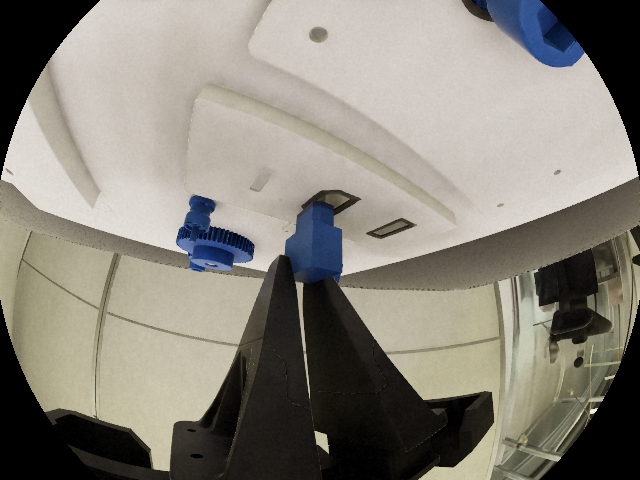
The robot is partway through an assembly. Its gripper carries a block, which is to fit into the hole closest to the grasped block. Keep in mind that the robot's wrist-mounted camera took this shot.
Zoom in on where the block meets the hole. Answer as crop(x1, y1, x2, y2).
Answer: crop(240, 160, 370, 290)
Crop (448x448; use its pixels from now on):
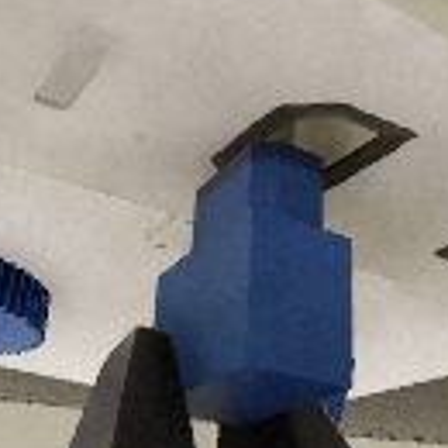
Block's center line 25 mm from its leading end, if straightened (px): x=236, y=394

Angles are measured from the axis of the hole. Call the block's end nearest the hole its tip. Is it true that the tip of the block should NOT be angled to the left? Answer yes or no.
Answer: yes
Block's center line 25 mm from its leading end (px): x=242, y=391
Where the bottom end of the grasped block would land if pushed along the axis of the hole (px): x=253, y=162

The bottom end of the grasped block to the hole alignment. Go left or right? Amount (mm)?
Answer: Right, 5 mm

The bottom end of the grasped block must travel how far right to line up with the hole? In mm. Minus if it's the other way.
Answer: 5
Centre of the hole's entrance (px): x=300, y=155

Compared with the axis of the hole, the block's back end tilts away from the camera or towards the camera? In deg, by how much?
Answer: Towards, 3°
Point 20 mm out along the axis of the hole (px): x=292, y=325
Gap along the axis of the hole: 2 mm
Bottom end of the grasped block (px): x=252, y=178
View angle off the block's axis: 59°

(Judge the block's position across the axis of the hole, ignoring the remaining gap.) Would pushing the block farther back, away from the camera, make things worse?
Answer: Yes

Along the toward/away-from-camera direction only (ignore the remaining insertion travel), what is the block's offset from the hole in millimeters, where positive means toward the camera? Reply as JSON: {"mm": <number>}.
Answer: {"mm": -2}
